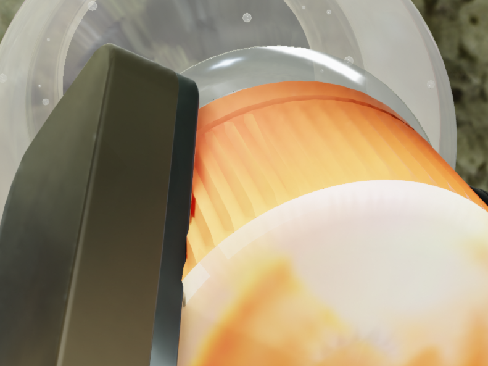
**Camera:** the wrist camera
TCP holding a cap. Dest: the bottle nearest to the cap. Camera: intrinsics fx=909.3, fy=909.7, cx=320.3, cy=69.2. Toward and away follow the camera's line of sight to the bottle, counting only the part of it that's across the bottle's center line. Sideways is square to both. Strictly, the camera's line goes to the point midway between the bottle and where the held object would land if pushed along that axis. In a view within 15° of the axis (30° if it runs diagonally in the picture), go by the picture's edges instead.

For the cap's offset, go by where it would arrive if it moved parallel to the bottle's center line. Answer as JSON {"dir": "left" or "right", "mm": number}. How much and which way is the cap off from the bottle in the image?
{"dir": "left", "mm": 1}
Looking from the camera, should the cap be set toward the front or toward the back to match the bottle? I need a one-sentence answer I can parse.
It should be set toward the back.
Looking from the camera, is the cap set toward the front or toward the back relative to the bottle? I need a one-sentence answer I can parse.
It is set toward the front.
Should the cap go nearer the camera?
No
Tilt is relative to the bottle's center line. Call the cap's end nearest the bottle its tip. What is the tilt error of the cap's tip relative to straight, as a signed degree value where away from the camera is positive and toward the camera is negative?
-19°
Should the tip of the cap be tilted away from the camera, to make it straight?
Yes
